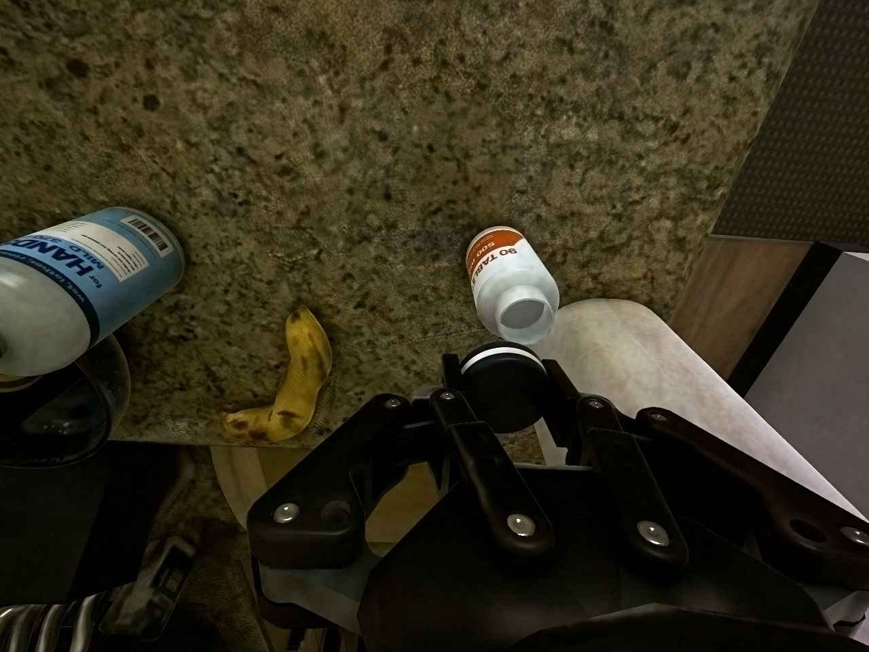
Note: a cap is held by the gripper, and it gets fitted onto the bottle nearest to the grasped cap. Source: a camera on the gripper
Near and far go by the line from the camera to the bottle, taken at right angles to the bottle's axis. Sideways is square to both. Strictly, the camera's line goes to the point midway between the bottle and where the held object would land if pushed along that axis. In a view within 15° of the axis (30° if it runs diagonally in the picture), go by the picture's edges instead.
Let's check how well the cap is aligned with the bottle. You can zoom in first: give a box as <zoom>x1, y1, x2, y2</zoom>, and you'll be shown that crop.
<zoom>360, 220, 580, 440</zoom>
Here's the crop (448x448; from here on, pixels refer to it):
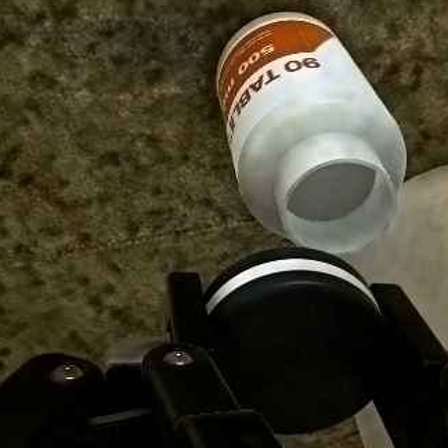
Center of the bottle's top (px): [339, 209]
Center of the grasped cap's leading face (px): [284, 323]
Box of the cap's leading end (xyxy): [195, 245, 376, 393]
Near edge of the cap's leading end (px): [256, 251]
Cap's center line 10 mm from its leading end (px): [291, 351]
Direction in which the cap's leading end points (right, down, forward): [0.01, -0.46, 0.89]
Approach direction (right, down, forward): [-0.01, -0.52, 0.85]
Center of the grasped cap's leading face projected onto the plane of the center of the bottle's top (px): [256, 211]
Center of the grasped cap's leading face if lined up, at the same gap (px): [388, 321]
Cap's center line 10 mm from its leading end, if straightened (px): [292, 354]

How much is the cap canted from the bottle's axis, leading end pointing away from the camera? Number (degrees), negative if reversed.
4.2
